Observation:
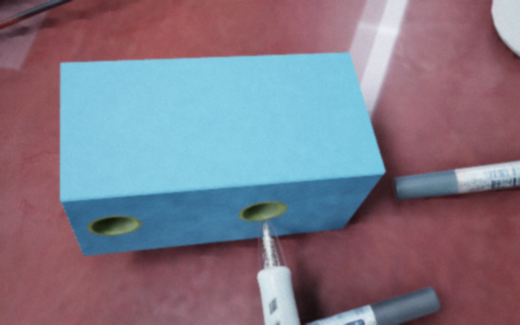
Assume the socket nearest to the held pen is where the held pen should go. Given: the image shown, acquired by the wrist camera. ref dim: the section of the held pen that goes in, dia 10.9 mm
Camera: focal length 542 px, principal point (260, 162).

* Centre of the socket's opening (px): (263, 211)
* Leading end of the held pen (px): (264, 220)
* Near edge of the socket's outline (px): (261, 203)
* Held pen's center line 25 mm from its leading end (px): (277, 294)
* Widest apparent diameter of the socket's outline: 42 px
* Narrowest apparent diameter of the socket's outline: 16 px
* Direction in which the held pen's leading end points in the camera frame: [-0.16, -0.89, 0.42]
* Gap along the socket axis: 1 mm
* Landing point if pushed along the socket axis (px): (264, 216)
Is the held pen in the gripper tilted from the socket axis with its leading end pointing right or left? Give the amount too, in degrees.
0°
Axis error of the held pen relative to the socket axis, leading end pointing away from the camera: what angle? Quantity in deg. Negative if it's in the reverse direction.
-2
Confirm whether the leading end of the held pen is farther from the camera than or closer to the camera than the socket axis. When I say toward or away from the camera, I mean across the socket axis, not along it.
Farther
